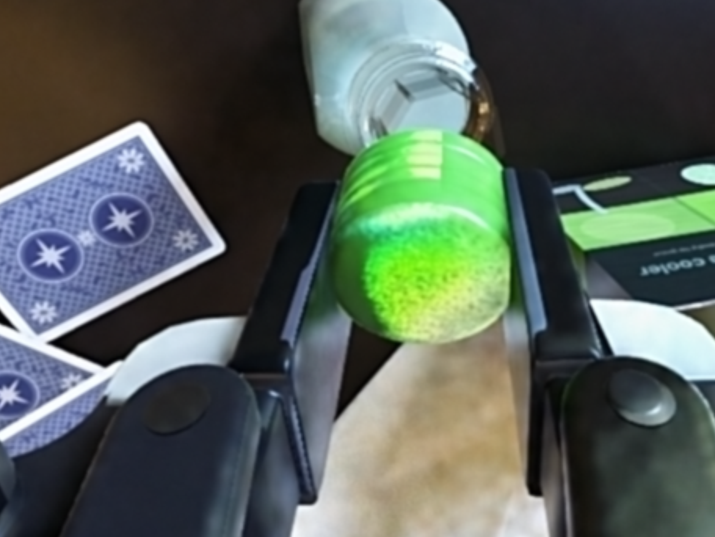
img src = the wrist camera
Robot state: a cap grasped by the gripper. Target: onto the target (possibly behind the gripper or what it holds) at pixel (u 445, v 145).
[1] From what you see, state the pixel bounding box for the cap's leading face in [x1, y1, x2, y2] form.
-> [342, 127, 510, 263]

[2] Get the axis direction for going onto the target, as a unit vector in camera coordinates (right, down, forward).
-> [-0.21, -0.29, 0.94]

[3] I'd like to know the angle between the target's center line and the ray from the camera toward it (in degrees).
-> 21

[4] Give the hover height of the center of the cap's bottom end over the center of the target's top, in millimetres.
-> 6.3

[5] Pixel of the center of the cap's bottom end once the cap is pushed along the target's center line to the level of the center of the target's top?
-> (418, 186)

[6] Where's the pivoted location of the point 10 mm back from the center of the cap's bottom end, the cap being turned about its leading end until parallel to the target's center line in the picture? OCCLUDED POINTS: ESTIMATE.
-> (441, 226)

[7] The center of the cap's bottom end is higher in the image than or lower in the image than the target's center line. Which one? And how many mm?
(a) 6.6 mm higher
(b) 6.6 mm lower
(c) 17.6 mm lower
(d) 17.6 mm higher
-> b

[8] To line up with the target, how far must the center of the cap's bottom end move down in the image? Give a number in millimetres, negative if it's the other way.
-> -6.6

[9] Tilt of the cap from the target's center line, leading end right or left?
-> right

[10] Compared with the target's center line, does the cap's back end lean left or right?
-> left

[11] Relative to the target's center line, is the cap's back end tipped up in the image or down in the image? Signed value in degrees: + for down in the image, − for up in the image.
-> 16

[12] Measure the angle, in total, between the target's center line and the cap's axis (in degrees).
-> 21

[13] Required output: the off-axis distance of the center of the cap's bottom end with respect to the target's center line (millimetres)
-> 8.0
